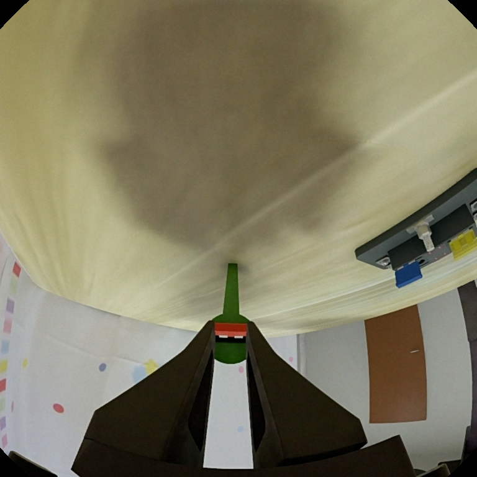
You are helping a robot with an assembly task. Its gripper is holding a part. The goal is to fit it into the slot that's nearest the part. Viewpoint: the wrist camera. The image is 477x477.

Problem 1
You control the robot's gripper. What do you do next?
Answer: Tilt the part's tail end 10° down in the image, pivoting on its leading end. Then guide it straight in.
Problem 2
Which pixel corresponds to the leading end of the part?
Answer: [231, 337]
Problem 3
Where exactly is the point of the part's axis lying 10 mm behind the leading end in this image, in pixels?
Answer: [230, 332]
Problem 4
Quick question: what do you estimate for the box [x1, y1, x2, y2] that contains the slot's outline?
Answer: [213, 332, 246, 343]
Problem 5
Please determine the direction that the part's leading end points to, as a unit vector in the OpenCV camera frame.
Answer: [-0.02, 0.66, 0.75]
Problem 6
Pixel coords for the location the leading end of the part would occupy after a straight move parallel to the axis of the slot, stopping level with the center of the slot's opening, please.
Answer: [231, 338]
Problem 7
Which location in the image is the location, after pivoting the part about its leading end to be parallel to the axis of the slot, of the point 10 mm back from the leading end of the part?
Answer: [231, 335]
